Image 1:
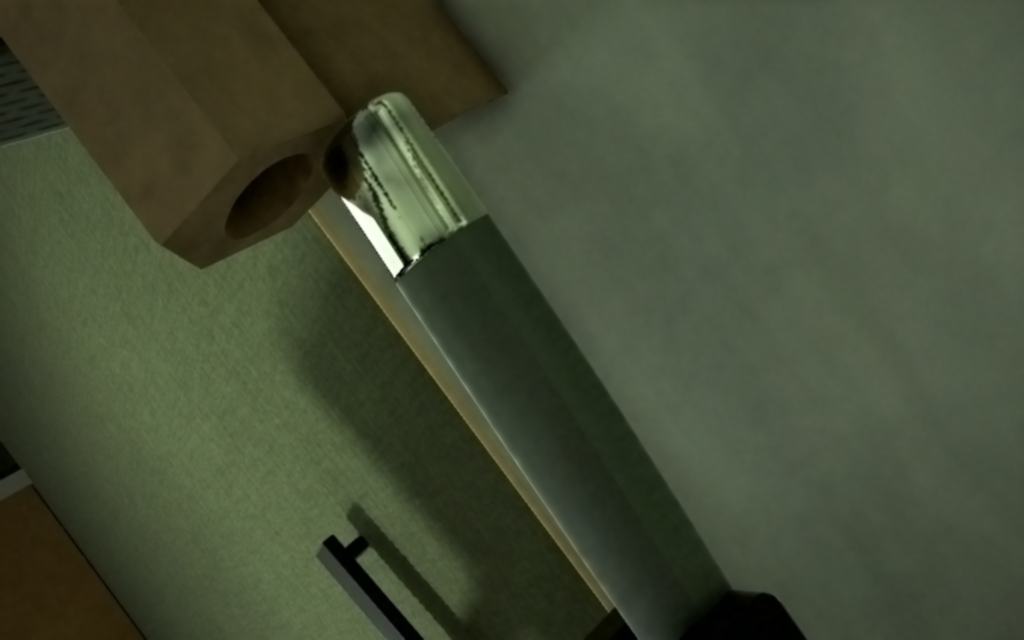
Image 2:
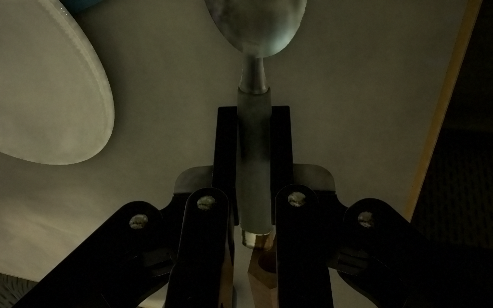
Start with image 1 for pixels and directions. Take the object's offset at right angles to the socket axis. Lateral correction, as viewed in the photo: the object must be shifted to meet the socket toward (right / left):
Left
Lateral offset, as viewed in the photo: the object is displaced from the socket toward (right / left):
Right
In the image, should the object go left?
Yes
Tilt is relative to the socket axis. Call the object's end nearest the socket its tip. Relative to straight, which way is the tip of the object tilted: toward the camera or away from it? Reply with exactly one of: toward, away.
toward
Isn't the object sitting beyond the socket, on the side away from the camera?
No
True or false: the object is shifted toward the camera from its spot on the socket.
True
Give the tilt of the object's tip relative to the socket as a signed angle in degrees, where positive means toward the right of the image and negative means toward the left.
+4°
